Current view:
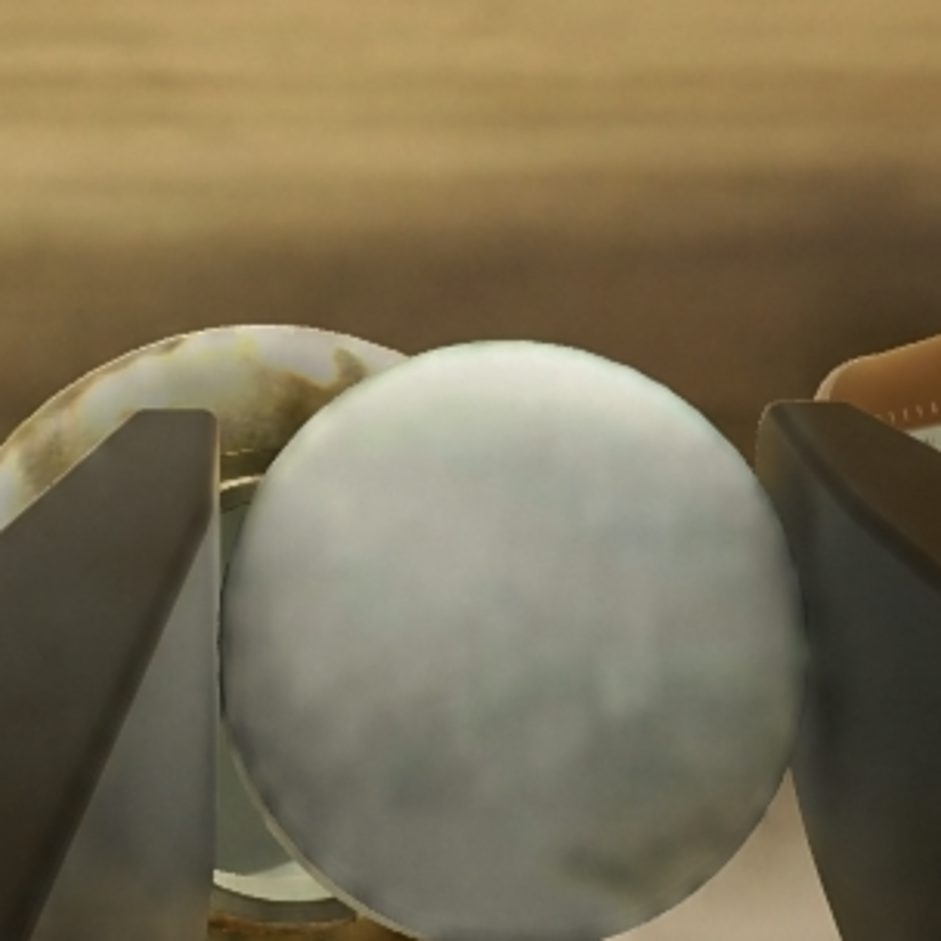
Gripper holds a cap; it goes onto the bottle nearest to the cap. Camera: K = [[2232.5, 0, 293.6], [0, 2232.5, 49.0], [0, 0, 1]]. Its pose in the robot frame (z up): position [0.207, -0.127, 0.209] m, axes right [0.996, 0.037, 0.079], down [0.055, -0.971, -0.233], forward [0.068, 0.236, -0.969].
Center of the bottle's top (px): (295, 695)
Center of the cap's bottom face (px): (493, 649)
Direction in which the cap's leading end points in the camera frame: [0.00, 0.32, 0.95]
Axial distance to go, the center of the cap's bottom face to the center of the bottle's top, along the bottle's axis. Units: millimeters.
Hard to tell from nearly end-on: probably 0 to 10 mm. A look from the side would settle it.
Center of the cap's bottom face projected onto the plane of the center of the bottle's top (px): (480, 647)
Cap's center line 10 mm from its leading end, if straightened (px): (530, 656)
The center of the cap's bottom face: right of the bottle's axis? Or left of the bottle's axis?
Right
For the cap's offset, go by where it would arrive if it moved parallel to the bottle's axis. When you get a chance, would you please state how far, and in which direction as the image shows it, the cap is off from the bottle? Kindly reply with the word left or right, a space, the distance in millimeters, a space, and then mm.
right 9 mm
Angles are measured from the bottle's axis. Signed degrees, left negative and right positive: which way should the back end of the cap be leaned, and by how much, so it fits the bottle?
+4°
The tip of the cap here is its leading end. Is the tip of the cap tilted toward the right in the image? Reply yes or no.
yes
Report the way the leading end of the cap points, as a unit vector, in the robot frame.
[0.08, -0.09, -0.99]
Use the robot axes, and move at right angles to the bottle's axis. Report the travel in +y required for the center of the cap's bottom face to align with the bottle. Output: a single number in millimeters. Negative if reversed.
-3
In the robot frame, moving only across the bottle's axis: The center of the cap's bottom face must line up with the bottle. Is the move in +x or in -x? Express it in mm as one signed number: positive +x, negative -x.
-9
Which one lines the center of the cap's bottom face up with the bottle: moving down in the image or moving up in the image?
Down
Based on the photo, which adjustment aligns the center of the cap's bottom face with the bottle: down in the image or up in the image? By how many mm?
2 mm down
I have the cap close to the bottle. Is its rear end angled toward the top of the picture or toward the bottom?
Top
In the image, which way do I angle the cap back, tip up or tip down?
Tip up
